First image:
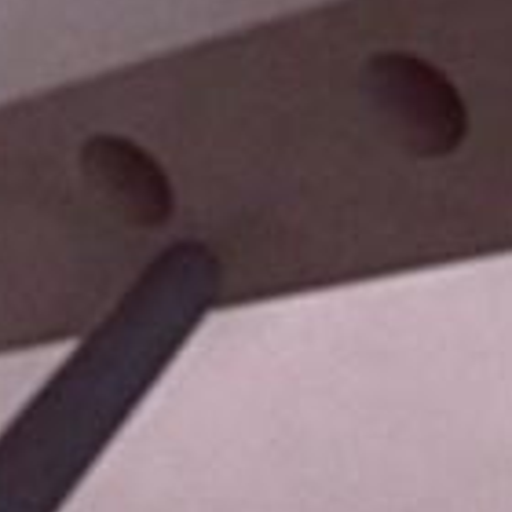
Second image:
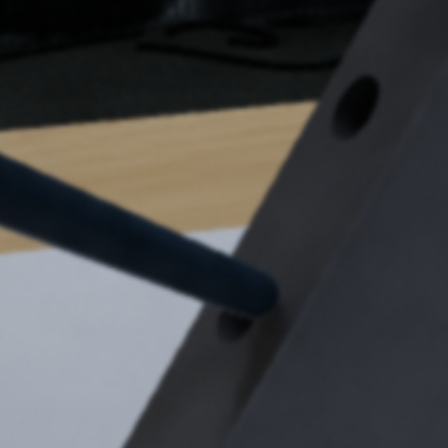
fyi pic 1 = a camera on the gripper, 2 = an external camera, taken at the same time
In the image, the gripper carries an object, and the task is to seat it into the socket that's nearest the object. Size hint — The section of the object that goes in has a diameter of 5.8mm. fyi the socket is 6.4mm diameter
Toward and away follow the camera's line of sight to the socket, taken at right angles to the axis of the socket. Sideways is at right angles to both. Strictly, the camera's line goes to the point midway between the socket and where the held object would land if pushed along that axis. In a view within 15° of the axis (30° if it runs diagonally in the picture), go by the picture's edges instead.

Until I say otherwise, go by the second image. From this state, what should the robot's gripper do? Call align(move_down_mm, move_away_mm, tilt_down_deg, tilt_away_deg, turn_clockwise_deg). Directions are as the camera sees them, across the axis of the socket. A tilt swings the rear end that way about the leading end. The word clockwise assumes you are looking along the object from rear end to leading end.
align(2.3, 5.8, -4, 3, 0)
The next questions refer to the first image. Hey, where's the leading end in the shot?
(204, 256)
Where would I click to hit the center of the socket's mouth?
(125, 181)
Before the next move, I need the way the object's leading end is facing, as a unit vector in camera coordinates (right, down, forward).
[0.54, -0.65, 0.54]
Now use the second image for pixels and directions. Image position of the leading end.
(272, 301)
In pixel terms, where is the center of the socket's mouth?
(238, 312)
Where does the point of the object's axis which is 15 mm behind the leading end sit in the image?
(139, 247)
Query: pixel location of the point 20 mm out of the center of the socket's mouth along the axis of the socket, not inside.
(62, 225)
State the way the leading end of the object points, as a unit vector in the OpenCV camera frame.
[0.80, 0.22, 0.56]
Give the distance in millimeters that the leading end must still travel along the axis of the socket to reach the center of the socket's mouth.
0.6 mm
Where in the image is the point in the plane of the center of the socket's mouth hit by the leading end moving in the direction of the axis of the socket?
(277, 304)
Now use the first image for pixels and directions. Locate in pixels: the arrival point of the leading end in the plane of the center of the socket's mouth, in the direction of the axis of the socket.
(210, 249)
